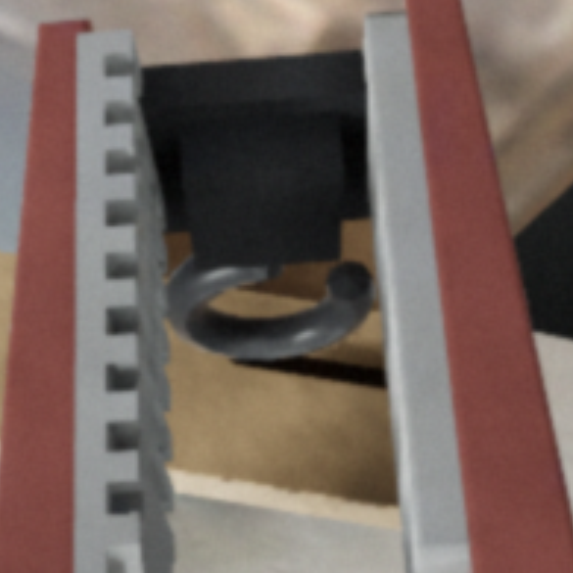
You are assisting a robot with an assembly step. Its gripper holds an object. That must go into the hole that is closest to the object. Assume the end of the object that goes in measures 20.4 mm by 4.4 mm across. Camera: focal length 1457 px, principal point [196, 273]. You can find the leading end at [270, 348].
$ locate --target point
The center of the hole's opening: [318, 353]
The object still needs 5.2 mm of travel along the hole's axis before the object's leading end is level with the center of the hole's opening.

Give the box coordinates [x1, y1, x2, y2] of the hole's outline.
[218, 317, 419, 390]

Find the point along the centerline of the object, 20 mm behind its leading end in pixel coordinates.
[265, 247]

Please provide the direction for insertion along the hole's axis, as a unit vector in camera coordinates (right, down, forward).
[0.04, 0.20, 0.98]

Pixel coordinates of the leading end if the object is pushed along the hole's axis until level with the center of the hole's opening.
[270, 356]

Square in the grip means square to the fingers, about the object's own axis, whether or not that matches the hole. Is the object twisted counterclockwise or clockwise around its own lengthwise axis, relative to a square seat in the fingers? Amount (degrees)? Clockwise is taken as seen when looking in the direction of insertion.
Counterclockwise, 0.9 deg

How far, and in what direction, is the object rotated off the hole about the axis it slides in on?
13.1 degrees counterclockwise

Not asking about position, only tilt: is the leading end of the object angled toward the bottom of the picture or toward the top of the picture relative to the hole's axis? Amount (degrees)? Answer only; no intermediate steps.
Down, 18.0 deg

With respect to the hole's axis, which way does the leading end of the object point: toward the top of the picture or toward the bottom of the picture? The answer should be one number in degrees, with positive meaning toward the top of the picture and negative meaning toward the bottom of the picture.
-18.0

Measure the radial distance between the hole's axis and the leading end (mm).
5.1 mm
